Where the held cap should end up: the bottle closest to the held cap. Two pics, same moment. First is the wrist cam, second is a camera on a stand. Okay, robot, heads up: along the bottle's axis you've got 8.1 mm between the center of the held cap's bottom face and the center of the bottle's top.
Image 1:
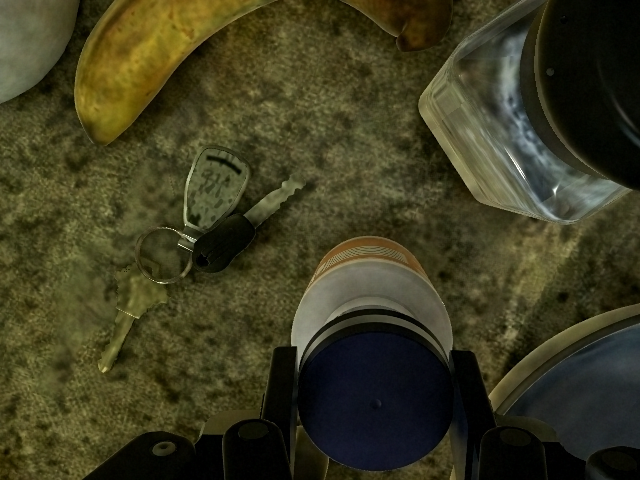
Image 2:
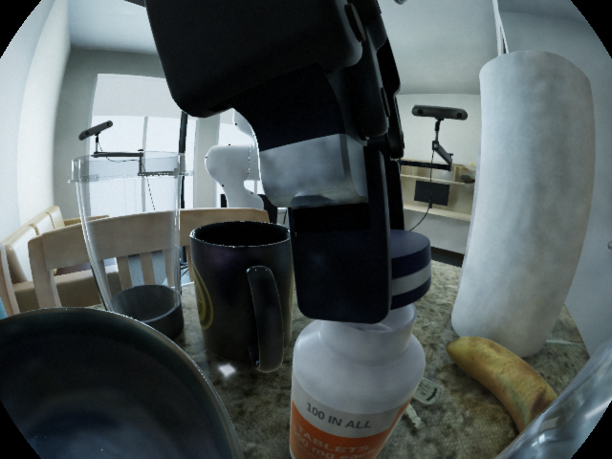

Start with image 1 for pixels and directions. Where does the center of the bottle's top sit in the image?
(372, 360)
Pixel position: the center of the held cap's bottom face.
(373, 378)
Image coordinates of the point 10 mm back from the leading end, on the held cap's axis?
(375, 397)
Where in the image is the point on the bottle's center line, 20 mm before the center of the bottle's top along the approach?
(373, 383)
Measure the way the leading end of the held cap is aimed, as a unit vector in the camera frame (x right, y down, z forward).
[0.04, -0.28, 0.96]
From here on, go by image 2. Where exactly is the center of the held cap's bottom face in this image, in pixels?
(368, 281)
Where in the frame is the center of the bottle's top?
(371, 304)
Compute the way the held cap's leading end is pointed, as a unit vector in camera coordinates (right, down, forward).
[0.11, 0.98, 0.17]
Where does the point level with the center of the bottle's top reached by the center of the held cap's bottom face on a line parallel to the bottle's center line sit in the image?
(364, 303)
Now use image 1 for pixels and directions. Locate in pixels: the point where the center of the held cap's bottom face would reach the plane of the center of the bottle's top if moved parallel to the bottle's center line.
(373, 368)
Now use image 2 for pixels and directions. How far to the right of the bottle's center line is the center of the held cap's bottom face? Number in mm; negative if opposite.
-2
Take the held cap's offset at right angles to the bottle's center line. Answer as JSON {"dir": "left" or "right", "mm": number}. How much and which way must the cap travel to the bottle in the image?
{"dir": "right", "mm": 2}
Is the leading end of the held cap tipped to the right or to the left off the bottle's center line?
right
